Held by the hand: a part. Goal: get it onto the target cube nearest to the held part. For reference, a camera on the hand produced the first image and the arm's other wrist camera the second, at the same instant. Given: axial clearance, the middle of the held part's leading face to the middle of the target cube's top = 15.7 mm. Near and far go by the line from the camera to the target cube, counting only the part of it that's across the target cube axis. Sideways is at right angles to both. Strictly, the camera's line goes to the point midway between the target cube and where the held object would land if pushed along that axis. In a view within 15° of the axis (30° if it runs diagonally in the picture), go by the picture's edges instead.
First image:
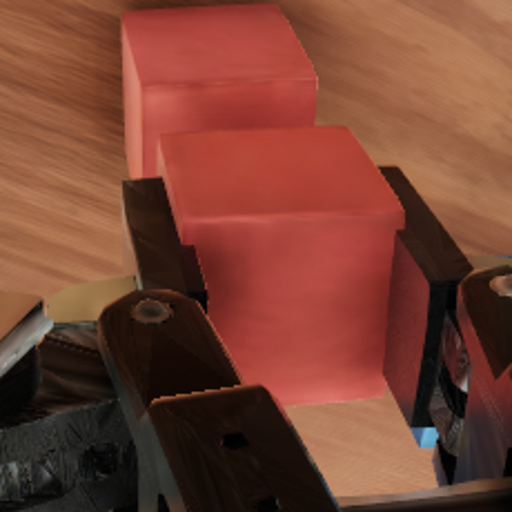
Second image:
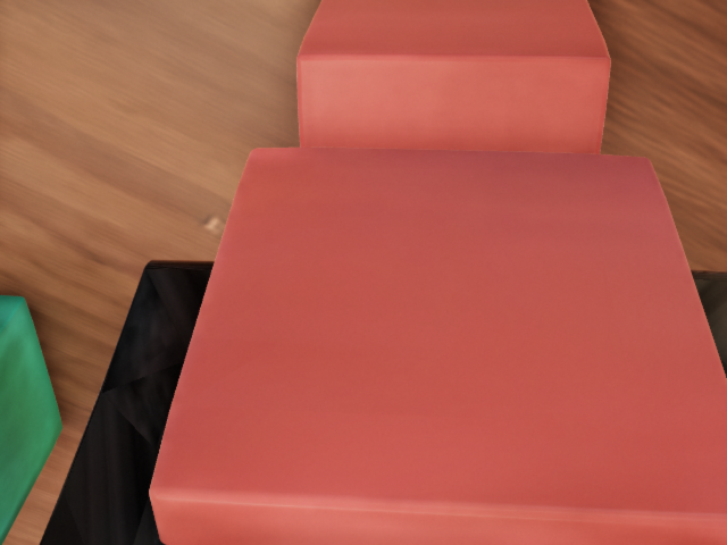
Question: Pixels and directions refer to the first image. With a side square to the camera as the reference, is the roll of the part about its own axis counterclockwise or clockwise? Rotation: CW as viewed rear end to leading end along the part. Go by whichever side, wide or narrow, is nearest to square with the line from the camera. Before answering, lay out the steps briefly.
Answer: Across its leading end, its midline runs from (156,219) to (342,210)
Square to the camera, that would run from (163,252) to (337,177)
So it's rolled about 23° clockwise
Answer: clockwise
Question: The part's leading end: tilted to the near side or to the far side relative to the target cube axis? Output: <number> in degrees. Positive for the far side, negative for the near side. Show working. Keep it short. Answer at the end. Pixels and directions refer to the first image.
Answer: Leading end at (250,215)
30 mm back along its center line: (290,312)
If it were straight, that would be at (293,339)
The difference has a component of 24.4 px to the near side
At about 5.76 px/mm, that's 24.4 / 5.76 = 4.2 mm
Its rear end leans asin(4.2 / 30) = 8° that way, so its leading end points to the far side
Answer: +8
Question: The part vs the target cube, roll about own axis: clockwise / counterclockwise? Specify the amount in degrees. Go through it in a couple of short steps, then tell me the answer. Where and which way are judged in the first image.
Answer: Across its leading end, its midline runs from (156,219) to (342,210)
Matched to the target cube, that would run from (156,221) to (342,208)
So it's rolled about 1° clockwise
Answer: 1° clockwise
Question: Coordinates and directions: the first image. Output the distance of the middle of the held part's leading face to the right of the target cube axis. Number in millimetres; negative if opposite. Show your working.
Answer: Leading end at (250,215), target cube at (229,161)
Gap along the axis ≈ 15.7 mm
Pushed straight on, it lands at (232,163)
Its miss has a component of 2.1 px right
Scale that way ≈ 6.09 px/mm
Offset = 2.1 / 6.09 = 0.3 mm
Answer: +0.3
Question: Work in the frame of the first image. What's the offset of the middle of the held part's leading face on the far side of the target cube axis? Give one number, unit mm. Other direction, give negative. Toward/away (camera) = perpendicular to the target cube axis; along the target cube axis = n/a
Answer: +0.5
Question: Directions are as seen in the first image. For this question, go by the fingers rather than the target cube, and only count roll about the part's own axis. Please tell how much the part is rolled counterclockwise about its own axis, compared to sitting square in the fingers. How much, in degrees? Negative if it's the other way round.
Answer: 0
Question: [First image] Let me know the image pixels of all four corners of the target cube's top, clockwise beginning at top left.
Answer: (140,85), (319,74), (308,230), (142,243)
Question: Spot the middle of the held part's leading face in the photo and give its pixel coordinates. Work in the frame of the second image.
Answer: (438,290)
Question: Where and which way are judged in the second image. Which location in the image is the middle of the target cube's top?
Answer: (445,201)
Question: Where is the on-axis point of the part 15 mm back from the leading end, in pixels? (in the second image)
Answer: (438,436)
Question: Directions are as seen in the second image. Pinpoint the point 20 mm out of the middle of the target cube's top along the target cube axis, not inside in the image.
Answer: (443,325)
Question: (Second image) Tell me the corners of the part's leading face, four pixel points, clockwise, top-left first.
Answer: (247,140), (653,151), (587,406), (278,393)
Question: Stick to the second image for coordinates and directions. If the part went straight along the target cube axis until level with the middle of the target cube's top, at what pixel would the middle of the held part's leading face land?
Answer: (441,198)
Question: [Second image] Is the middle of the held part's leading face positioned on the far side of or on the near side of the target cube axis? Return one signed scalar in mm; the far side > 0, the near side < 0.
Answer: -0.3
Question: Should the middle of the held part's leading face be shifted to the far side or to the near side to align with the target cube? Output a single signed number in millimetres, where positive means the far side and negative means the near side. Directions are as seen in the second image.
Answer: +0.3
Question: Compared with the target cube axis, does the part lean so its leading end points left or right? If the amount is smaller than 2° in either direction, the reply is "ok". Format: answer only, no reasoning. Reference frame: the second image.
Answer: ok
